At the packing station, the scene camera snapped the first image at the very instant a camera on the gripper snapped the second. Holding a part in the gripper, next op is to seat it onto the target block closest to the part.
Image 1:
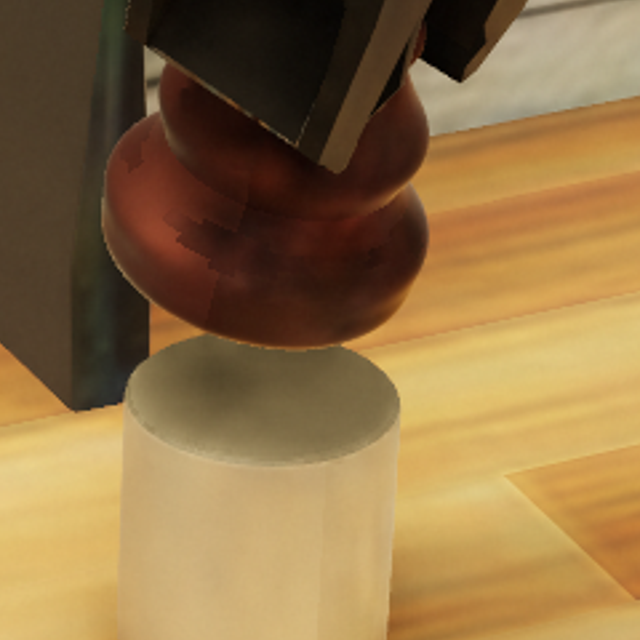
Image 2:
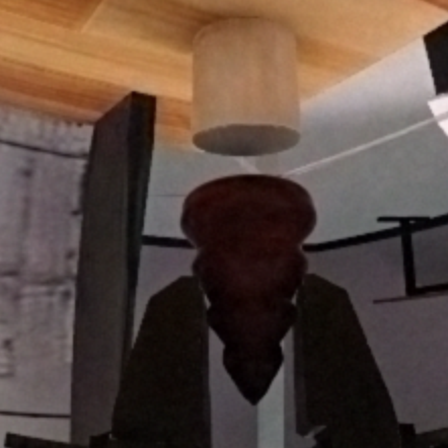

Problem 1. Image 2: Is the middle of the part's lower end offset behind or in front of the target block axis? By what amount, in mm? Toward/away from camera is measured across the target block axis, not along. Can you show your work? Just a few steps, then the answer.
Image 2: leading end at (247, 195), target block at (246, 142)
Image 1: leading end at (249, 270), target block at (263, 392)
Let g be the gap along the axis, d the offset away from image 2's camera, and s the offset to the right in image 2
s ≈ -0.1 mm
In image 2 it looks 13.6 mm out along the axis: 0.96 g + 0.29 d = 13.6
In image 1 it looks -2.0 mm across the axis (right is positive): -0.88 d - 0.47 s = -2.0
Solving: g = 13.5 mm, d = 2.3 mm
Answer: 2.3 mm behind
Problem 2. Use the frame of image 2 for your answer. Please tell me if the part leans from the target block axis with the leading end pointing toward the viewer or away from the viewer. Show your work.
If it were straight, the part would be seen about 79° from end-on
It's seen about 66° from end-on
Its rear end leans 79 - 66 = 13° toward the viewer, so its leading end points away from the viewer
Answer: away
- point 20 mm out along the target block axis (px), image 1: (271, 219)
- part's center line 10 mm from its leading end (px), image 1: (272, 191)
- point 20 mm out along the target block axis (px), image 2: (248, 219)
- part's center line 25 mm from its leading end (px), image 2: (250, 290)
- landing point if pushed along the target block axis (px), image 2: (246, 145)
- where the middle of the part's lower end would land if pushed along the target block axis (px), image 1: (244, 385)
